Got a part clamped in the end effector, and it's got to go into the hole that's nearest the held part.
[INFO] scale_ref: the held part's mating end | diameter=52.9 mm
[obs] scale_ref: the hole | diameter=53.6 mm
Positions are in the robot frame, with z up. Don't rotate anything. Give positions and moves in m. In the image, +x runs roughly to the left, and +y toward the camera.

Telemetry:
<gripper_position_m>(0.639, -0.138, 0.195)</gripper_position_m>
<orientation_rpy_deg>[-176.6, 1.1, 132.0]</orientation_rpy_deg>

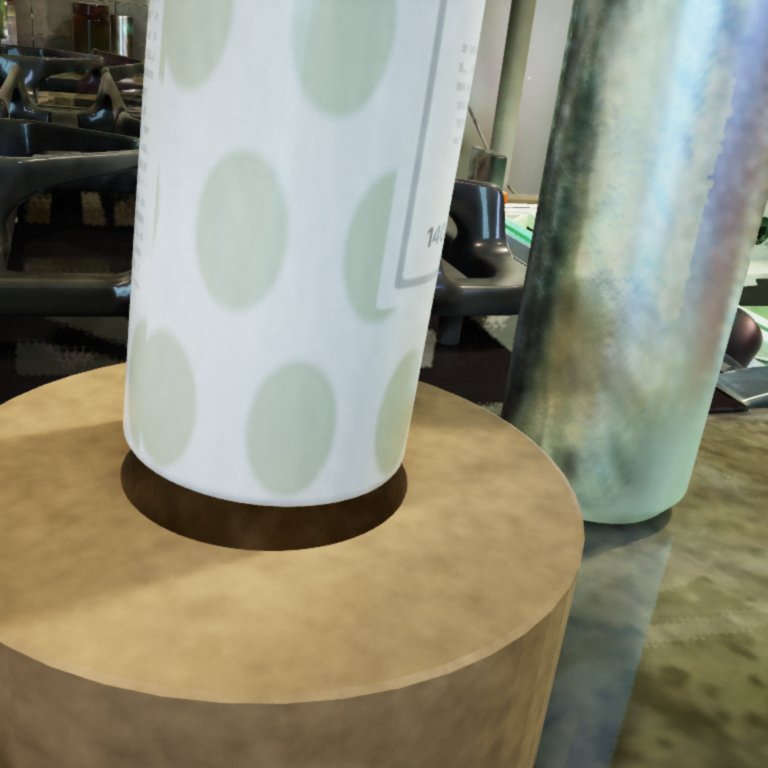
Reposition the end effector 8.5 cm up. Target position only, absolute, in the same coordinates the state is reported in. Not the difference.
(0.639, -0.138, 0.280)
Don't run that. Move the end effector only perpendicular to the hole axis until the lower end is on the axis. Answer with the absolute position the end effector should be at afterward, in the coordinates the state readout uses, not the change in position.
(0.638, -0.135, 0.195)
